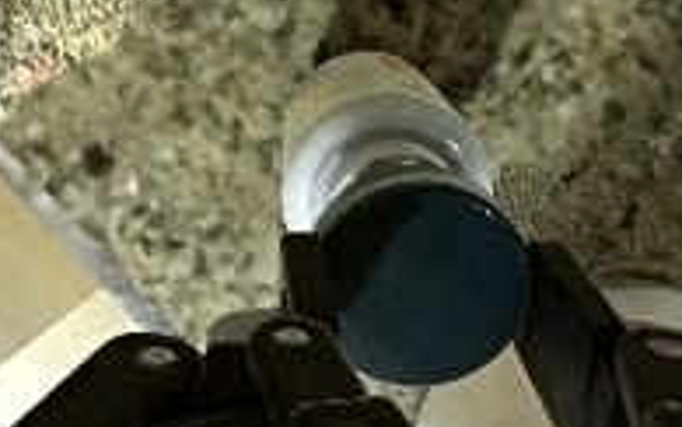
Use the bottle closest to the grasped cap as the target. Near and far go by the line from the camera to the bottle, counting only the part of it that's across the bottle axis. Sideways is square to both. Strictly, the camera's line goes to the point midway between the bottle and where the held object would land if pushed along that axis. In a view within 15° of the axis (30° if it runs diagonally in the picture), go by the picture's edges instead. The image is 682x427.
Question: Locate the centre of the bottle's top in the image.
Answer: (397, 226)
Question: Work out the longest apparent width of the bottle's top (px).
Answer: 149 px
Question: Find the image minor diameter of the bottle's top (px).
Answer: 139 px
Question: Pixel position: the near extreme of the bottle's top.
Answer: (373, 158)
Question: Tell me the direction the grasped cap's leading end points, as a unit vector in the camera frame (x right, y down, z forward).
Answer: [0.02, -0.34, 0.94]
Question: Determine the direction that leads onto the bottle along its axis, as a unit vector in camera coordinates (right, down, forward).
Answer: [0.04, -0.27, 0.96]
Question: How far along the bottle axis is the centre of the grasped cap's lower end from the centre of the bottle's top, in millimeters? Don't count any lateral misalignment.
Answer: 22 mm
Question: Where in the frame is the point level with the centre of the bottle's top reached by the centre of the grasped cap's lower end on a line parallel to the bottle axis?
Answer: (397, 227)
